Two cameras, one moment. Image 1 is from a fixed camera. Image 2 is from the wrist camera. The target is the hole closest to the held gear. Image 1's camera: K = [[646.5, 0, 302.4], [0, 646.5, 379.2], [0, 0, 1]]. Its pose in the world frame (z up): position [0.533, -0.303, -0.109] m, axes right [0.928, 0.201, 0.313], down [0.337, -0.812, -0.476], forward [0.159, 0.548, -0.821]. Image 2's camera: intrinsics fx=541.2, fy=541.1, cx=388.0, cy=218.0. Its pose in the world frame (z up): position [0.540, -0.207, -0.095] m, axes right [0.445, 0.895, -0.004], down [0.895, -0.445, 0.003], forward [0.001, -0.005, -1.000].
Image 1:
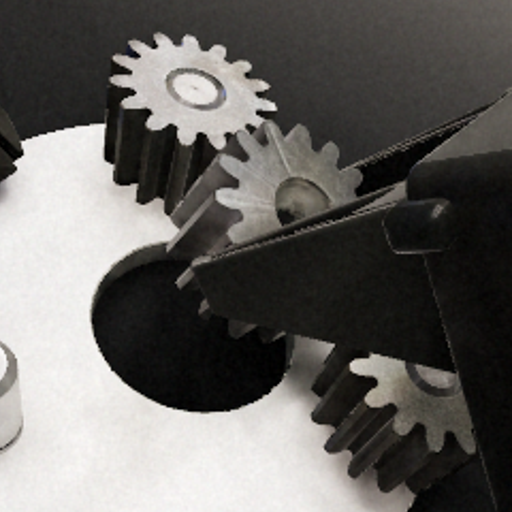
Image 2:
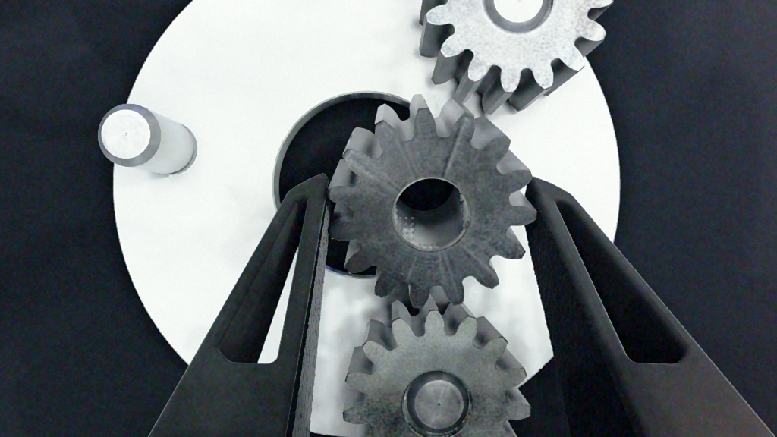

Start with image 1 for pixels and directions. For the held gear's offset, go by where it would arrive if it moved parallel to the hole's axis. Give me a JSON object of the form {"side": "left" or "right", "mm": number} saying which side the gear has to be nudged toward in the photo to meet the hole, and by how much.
{"side": "left", "mm": 7}

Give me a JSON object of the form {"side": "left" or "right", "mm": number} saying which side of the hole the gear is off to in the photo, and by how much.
{"side": "right", "mm": 7}

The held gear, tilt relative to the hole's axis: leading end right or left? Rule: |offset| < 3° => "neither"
Left

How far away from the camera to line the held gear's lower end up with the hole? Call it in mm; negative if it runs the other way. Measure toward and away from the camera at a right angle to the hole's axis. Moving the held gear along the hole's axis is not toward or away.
-13

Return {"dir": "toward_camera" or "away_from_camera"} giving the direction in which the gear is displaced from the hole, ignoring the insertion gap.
{"dir": "away_from_camera"}

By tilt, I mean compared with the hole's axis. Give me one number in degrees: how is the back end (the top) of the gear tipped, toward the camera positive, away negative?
+9°

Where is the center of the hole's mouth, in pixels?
[197, 320]

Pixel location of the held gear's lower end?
[248, 259]

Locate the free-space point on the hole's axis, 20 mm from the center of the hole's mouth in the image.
[214, 271]

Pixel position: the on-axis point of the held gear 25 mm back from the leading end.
[303, 213]

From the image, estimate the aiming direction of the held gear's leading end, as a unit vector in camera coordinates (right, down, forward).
[-0.53, 0.24, 0.81]

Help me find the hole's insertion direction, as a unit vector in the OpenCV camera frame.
[-0.31, 0.48, 0.82]

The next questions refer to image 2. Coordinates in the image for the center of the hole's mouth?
[366, 185]

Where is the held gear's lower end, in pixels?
[424, 181]

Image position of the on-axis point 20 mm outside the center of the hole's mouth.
[362, 179]

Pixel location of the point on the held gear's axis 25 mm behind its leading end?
[430, 213]

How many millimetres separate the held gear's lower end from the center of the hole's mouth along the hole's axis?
13 mm

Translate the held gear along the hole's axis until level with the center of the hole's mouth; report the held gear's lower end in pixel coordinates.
[421, 184]

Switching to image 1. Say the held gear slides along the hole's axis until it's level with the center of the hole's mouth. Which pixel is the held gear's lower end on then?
[236, 290]

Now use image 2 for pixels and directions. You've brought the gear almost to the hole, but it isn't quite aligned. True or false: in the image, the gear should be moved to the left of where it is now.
True

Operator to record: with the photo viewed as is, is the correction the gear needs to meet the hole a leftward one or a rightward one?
Leftward
